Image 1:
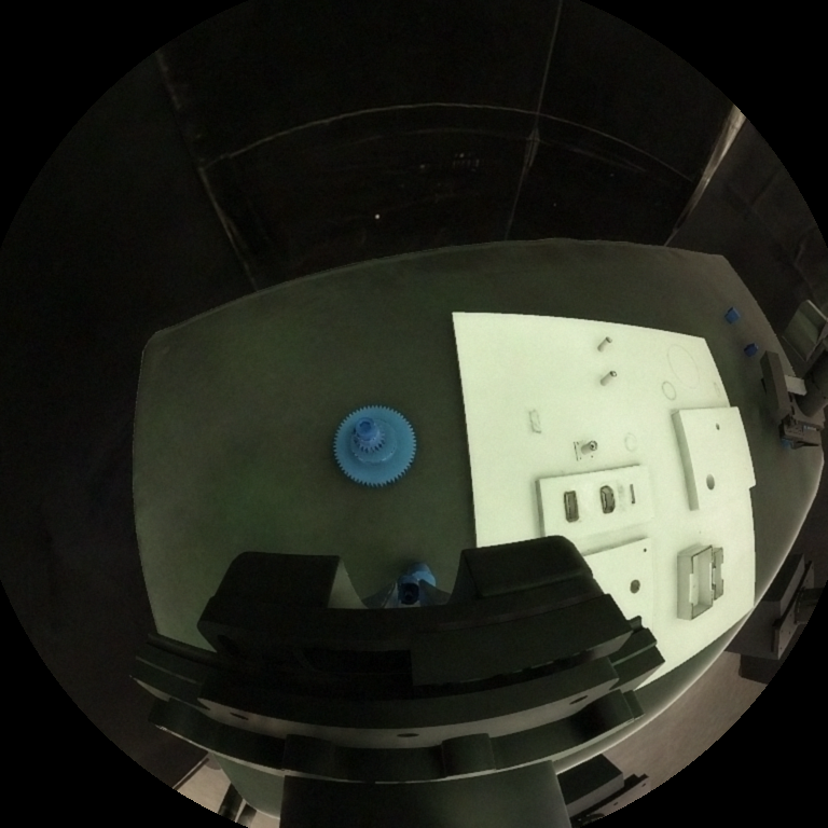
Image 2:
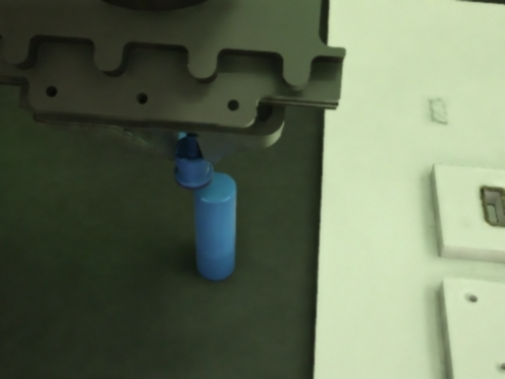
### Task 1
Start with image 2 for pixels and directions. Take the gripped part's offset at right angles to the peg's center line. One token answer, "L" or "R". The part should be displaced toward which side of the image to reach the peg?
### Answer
R
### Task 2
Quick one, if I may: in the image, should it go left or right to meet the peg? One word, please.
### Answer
right
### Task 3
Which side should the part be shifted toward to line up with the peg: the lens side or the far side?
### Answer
the lens side
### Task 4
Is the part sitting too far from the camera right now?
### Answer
Yes
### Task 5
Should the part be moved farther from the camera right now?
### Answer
No
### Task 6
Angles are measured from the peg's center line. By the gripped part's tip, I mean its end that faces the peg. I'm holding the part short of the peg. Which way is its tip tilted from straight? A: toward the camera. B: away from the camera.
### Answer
B
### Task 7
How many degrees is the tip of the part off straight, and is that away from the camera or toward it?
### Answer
5°, away from the camera
